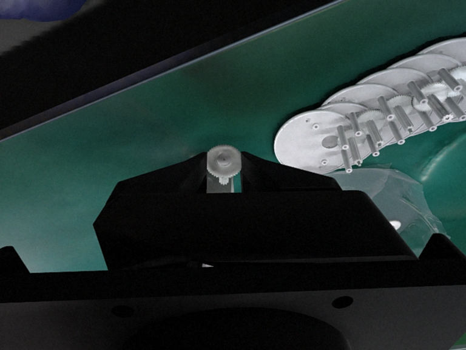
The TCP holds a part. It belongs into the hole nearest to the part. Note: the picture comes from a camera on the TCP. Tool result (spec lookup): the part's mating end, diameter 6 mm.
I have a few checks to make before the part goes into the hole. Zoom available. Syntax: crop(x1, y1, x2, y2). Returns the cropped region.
crop(190, 130, 290, 230)
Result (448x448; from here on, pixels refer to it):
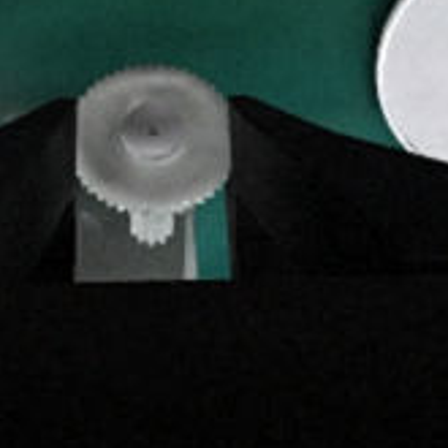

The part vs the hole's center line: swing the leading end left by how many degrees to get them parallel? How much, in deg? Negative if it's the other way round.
-5

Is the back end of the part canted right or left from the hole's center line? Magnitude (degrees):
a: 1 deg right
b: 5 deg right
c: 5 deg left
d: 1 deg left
b

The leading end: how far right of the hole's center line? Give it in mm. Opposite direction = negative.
11.0

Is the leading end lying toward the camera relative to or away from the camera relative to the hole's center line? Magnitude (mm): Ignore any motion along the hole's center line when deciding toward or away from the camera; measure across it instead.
10.4 mm toward

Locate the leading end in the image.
(151, 227)

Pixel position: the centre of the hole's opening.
(77, 234)

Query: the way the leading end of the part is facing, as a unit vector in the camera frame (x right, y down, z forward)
[-0.04, 0.46, 0.89]

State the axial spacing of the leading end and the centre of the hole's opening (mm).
17.0

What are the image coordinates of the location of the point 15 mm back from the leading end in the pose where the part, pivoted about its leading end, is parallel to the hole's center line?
(142, 177)

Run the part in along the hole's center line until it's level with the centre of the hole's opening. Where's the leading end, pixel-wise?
(160, 275)

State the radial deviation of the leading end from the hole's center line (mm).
15.1
